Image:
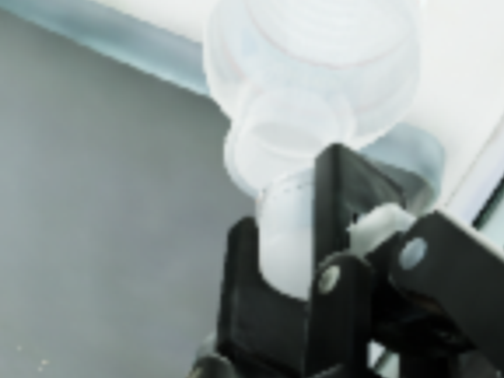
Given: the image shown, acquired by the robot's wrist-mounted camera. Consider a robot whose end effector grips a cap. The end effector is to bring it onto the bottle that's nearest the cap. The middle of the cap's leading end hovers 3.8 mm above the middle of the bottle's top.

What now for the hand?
Tilt the cap's tail end 10° left, pivoting on its leading end. Move the cap 9.7 mm left and 8.4 mm closer to the camera. Then slide it straight on.
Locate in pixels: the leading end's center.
(315, 210)
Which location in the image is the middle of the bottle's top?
(282, 162)
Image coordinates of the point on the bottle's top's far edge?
(274, 198)
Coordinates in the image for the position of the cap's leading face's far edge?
(305, 250)
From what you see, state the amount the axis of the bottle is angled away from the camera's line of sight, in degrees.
40
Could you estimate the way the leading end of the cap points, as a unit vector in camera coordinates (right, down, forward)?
[-0.15, -0.60, 0.79]
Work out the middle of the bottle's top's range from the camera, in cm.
17.5 cm
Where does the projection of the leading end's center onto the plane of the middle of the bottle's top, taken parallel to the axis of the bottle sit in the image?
(317, 199)
